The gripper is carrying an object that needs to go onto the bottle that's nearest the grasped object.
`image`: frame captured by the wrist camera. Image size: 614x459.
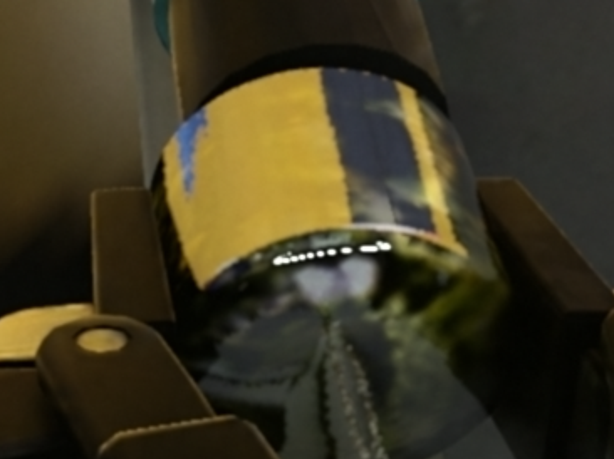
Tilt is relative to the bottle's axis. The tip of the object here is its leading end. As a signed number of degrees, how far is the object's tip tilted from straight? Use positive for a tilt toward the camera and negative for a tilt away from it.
-6.8°
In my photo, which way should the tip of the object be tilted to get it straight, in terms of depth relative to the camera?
Toward the camera
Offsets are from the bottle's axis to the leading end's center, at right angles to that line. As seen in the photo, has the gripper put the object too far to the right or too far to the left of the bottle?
It has put it too far to the left.
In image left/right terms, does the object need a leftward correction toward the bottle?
No
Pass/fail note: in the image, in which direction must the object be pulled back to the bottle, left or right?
Right
